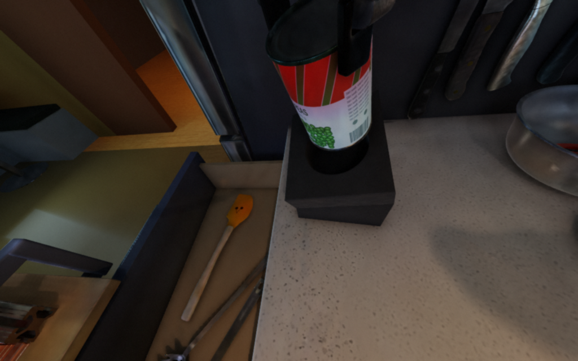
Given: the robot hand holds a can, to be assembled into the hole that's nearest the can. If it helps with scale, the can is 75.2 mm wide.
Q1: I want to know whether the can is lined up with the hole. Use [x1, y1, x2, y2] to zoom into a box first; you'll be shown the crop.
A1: [220, 0, 480, 260]
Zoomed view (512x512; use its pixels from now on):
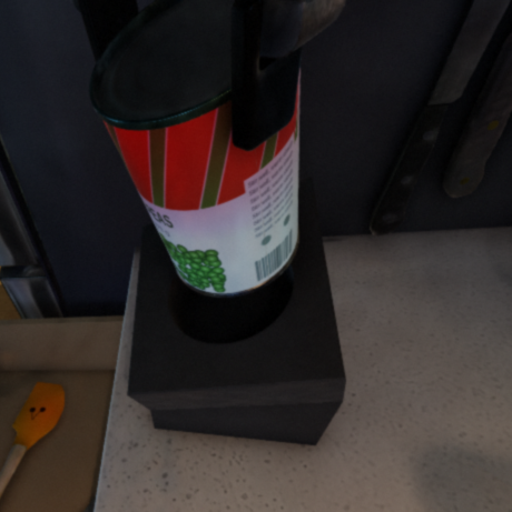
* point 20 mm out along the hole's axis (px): (218, 269)
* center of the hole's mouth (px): (226, 287)
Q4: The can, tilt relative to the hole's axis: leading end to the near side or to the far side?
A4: far side
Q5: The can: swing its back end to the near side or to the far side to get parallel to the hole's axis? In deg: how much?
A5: 2.8 degrees to the far side
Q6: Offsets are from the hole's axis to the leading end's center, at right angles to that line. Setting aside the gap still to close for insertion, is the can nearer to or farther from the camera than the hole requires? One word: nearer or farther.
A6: farther
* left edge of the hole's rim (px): (168, 310)
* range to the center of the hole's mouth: 23.9 cm
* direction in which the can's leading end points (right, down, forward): [0.38, 0.36, 0.85]
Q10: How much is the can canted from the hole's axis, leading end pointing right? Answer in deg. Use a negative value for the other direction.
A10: -2.9
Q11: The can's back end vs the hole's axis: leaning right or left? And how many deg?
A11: 2.9 degrees right
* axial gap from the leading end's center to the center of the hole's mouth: 17.5 mm
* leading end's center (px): (232, 244)
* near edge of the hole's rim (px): (244, 339)
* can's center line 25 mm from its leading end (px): (225, 216)
